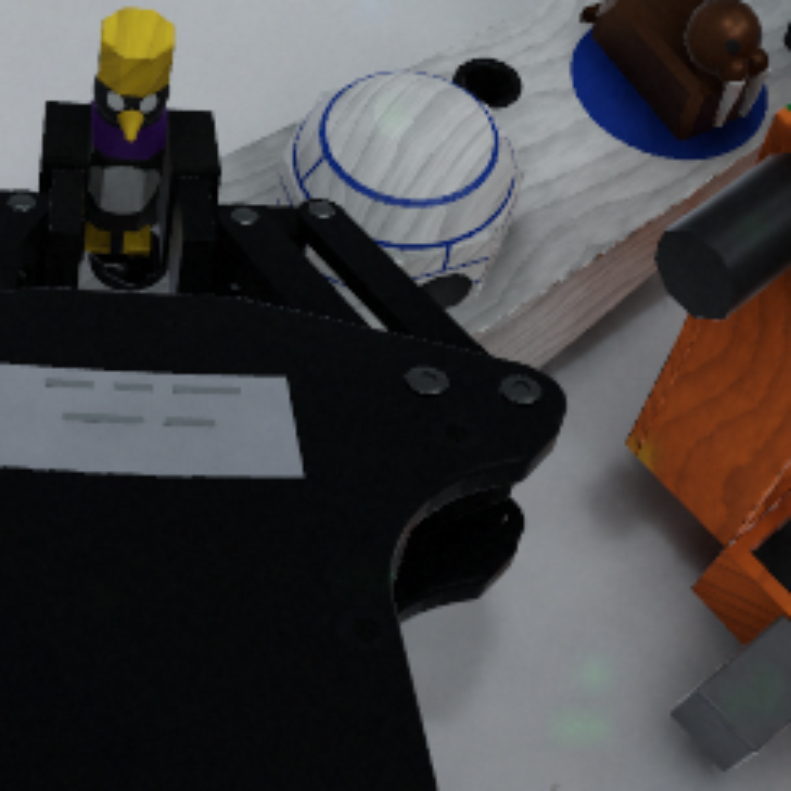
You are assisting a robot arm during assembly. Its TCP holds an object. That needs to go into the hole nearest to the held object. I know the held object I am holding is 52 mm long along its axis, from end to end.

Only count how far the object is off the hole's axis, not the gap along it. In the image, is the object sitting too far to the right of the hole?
No
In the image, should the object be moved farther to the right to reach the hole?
Yes
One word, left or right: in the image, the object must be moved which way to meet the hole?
right
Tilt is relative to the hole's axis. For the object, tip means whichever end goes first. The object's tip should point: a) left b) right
b
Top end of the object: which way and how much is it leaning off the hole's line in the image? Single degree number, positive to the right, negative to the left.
6°
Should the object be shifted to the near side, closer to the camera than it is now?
No
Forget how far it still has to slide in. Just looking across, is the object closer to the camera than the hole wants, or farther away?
closer
